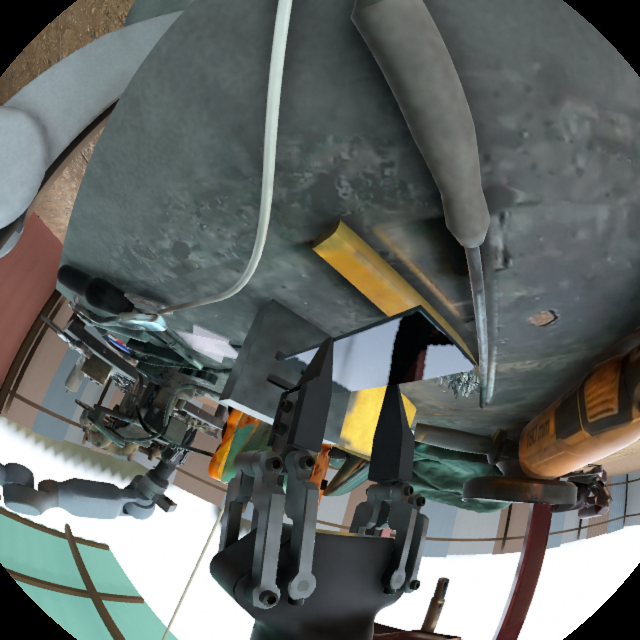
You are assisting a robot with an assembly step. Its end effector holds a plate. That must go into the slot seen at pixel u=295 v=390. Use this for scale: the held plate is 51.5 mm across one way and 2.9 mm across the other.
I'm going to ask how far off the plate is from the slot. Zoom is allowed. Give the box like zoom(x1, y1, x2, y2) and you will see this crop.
zoom(190, 170, 540, 520)
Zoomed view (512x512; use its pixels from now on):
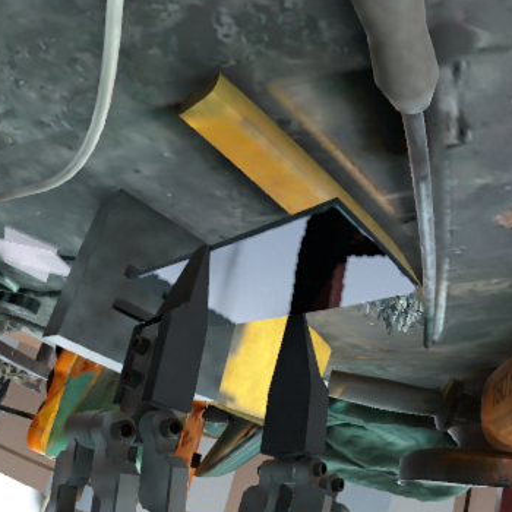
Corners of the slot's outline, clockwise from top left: (116, 295), (193, 334), (190, 346), (111, 307)
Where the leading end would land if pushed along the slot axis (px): (133, 311)

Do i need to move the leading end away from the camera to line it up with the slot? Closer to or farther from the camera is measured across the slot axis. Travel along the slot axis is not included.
Yes

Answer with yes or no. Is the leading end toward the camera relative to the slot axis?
Yes
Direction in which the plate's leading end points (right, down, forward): [-0.59, 0.28, 0.75]

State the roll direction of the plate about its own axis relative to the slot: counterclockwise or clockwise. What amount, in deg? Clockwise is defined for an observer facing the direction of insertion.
1.5° clockwise
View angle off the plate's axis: 35.0°
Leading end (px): (173, 302)
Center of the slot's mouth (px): (154, 322)
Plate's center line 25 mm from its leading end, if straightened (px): (205, 294)
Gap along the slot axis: 40 mm
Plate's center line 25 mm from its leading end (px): (205, 295)
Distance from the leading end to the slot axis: 15 mm
